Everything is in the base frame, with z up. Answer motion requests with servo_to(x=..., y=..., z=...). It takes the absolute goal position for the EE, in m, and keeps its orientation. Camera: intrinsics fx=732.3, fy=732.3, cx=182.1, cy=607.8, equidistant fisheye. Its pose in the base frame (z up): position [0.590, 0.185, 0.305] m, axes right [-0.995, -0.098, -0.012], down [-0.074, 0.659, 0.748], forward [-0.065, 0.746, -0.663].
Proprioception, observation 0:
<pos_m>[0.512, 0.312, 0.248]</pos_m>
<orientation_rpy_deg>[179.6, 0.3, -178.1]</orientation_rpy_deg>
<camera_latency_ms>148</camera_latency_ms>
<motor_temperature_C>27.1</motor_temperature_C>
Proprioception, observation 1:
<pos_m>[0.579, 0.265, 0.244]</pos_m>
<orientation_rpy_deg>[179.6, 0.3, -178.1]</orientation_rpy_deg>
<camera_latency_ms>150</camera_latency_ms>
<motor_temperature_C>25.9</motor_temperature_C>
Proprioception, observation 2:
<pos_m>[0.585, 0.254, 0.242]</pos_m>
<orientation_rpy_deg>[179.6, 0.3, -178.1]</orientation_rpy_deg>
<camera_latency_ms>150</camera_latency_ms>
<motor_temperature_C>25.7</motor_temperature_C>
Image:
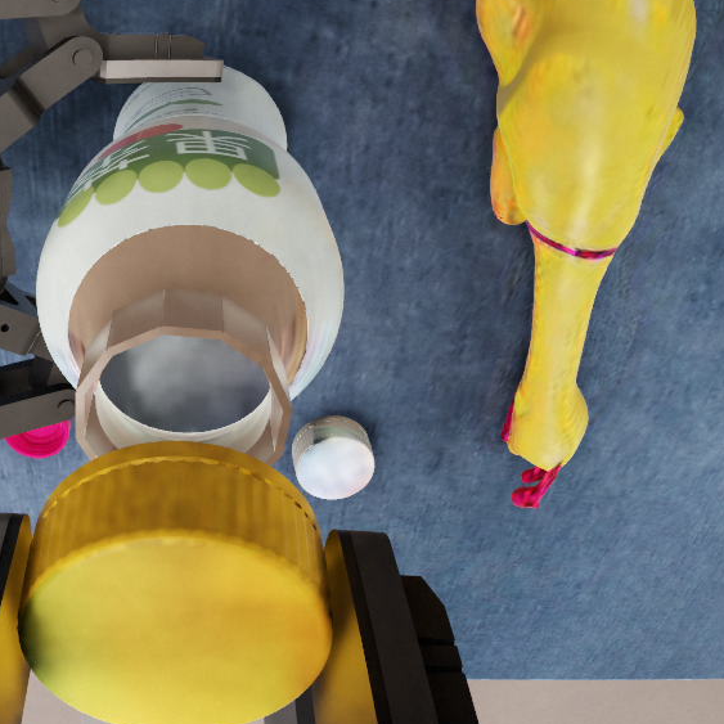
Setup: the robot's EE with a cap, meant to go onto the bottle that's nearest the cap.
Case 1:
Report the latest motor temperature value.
25.7 C
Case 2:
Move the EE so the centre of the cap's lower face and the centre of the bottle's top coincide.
servo_to(x=0.585, y=0.248, z=0.219)
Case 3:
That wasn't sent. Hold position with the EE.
servo_to(x=0.585, y=0.254, z=0.242)
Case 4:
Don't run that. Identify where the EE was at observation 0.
[0.512, 0.312, 0.248]
